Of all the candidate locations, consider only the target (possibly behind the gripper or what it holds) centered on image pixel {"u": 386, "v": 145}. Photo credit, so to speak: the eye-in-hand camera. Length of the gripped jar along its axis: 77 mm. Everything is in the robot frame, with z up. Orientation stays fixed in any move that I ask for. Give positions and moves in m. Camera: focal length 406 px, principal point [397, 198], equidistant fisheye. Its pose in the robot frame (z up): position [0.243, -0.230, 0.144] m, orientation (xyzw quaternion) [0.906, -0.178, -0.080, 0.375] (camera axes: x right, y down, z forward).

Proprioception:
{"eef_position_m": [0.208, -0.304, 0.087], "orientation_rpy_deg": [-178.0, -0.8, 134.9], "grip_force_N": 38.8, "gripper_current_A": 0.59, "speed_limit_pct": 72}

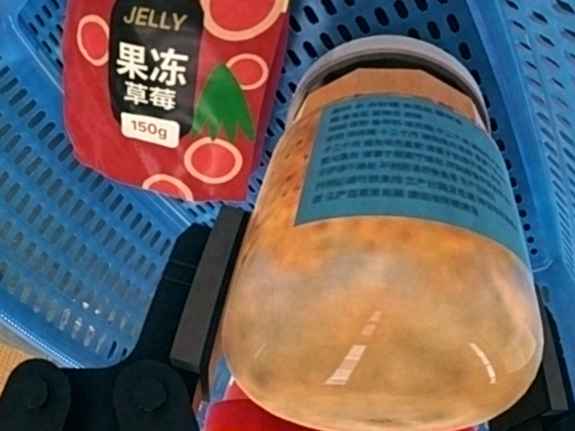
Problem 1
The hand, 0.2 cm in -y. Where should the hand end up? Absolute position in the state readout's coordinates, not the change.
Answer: [0.208, -0.306, 0.087]

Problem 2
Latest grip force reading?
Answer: 38.8 N

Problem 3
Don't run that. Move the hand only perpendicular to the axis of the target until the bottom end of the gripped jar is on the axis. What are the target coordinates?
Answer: [0.206, -0.307, 0.087]
